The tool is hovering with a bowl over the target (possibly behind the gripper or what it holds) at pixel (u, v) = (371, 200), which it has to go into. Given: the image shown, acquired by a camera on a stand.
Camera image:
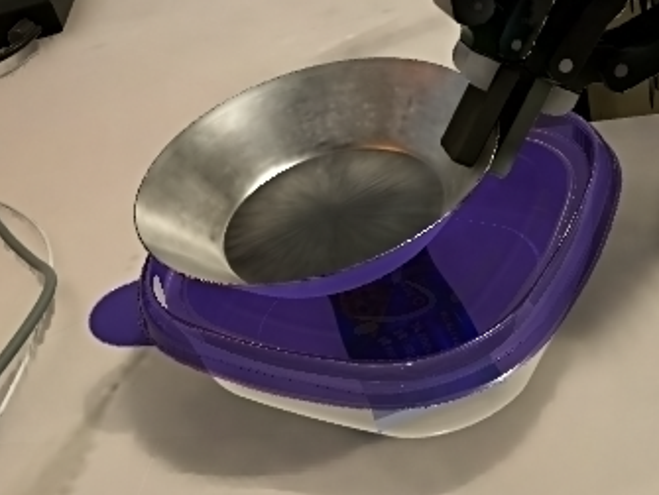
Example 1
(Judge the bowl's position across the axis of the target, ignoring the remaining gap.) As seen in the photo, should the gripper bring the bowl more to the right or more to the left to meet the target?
It should bring it more to the right.
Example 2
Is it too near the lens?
Yes
